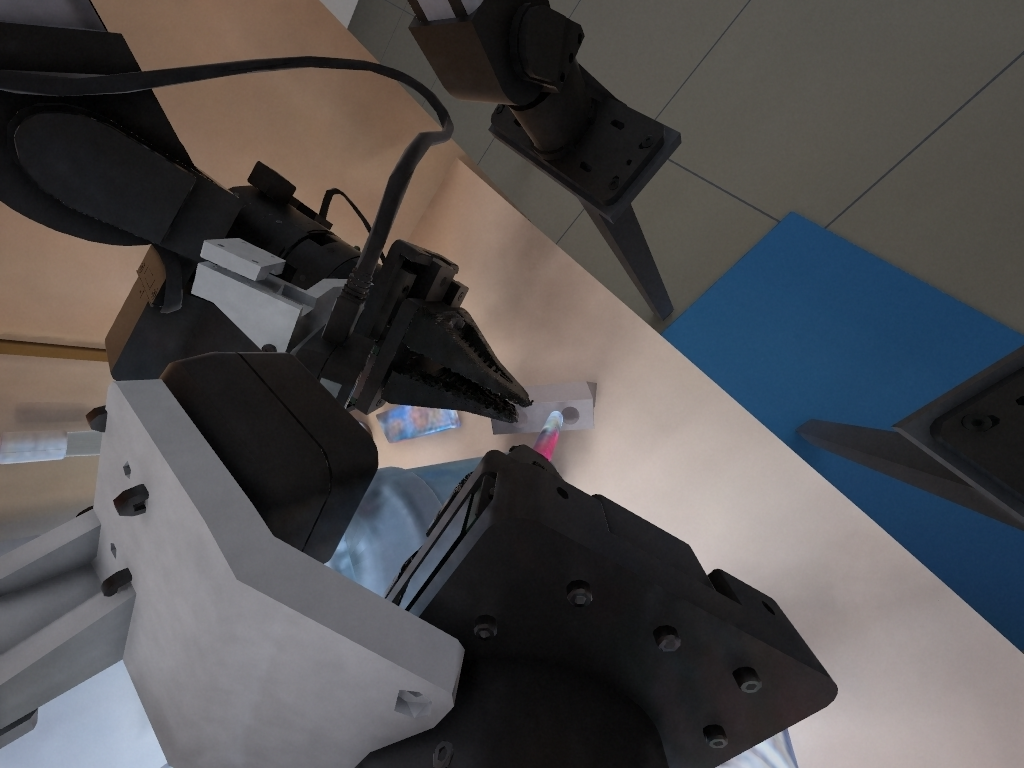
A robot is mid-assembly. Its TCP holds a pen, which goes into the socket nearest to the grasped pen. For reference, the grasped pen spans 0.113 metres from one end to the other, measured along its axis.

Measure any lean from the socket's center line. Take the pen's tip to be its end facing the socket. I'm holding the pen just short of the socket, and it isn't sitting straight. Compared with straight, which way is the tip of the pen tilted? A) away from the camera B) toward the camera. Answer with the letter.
A
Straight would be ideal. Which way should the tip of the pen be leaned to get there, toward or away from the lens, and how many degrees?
Toward the lens, 7°
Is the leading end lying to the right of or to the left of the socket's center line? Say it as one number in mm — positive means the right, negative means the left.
-9
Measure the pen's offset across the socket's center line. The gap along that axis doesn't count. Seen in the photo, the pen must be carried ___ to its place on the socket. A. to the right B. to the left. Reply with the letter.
A
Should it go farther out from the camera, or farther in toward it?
Farther out from the camera, 5 mm.
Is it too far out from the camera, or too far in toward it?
Too far in toward the camera, 5 mm.
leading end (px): [558, 413]
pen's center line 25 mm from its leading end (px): [553, 424]
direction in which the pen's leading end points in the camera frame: [0.26, -0.21, 0.94]
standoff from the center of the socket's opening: 5 mm
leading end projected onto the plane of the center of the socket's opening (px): [557, 411]
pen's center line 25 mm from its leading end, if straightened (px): [559, 428]
